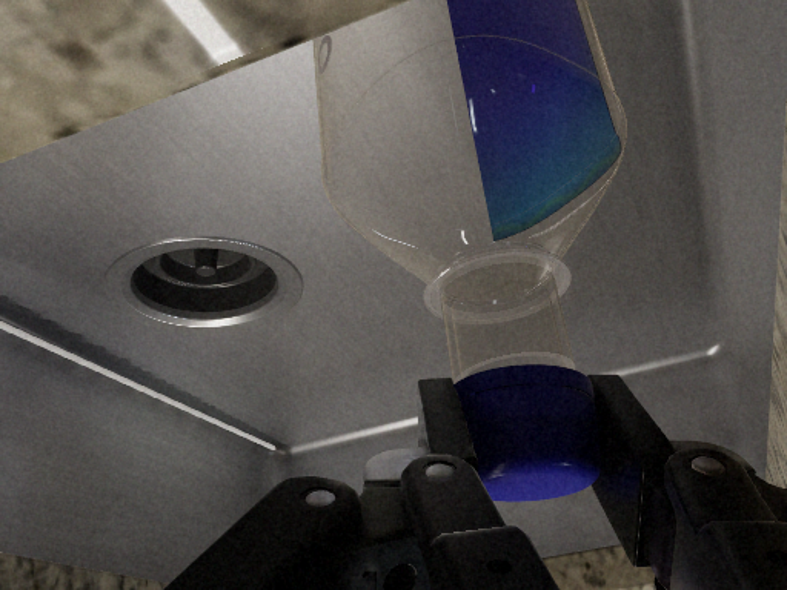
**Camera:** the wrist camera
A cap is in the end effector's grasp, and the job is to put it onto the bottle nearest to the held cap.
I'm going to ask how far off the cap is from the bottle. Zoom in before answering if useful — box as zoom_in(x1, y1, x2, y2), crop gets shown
zoom_in(430, 250, 690, 510)
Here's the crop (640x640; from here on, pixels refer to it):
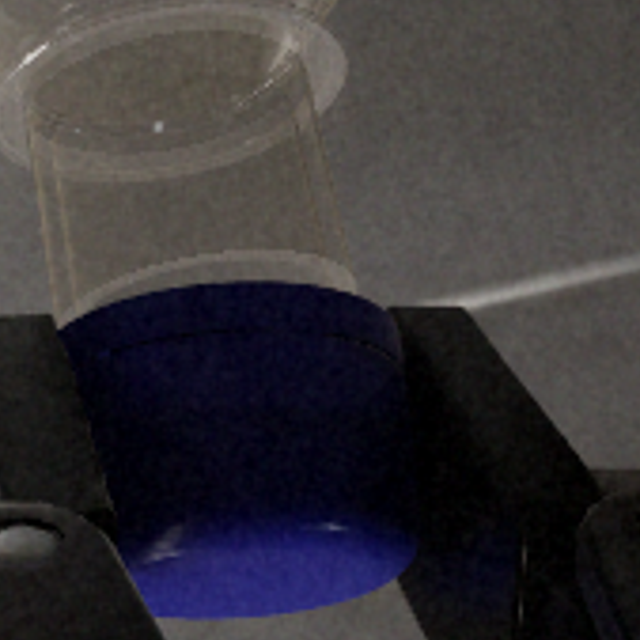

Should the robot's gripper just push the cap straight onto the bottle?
No. Tilt the cap's rear end 4.3° to the right, pivoting on its leading end. Shift the cap 1.8 mm nearer to the camera. Then push it straight on.
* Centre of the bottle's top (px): (205, 314)
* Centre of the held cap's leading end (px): (216, 348)
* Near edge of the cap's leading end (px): (203, 281)
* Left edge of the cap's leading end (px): (39, 365)
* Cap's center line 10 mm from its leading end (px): (228, 464)
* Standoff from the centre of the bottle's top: 2.5 mm
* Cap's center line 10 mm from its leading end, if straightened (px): (237, 462)
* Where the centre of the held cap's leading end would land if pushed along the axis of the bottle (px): (210, 321)
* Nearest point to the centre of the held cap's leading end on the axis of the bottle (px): (211, 341)
